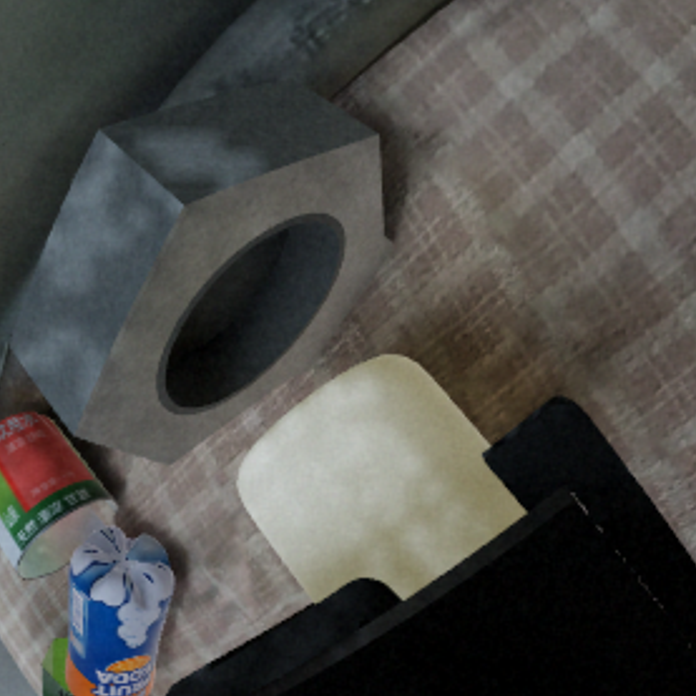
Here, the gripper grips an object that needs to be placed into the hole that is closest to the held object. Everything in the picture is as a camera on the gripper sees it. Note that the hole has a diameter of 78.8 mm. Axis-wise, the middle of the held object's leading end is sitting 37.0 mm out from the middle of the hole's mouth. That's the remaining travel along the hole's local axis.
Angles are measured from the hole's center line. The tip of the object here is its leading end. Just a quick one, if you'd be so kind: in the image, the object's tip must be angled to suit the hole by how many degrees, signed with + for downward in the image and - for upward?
+10°
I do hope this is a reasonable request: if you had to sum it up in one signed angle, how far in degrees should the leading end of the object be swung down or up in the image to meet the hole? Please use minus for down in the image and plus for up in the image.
-10°
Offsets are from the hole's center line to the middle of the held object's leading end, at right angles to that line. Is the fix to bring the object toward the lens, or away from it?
Toward the lens, 5.6 mm.
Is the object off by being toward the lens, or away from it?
Away from the lens, 5.6 mm.
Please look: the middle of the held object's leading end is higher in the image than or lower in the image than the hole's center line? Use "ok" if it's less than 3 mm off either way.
lower
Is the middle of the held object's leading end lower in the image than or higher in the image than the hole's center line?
lower
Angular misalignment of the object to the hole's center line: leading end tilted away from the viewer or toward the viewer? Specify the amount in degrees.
1° away
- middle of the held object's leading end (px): (319, 418)
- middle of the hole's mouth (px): (258, 320)
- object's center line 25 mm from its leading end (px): (366, 478)
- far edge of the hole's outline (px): (285, 349)
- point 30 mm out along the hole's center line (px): (321, 378)
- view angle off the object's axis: 77°
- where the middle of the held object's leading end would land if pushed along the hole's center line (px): (242, 346)
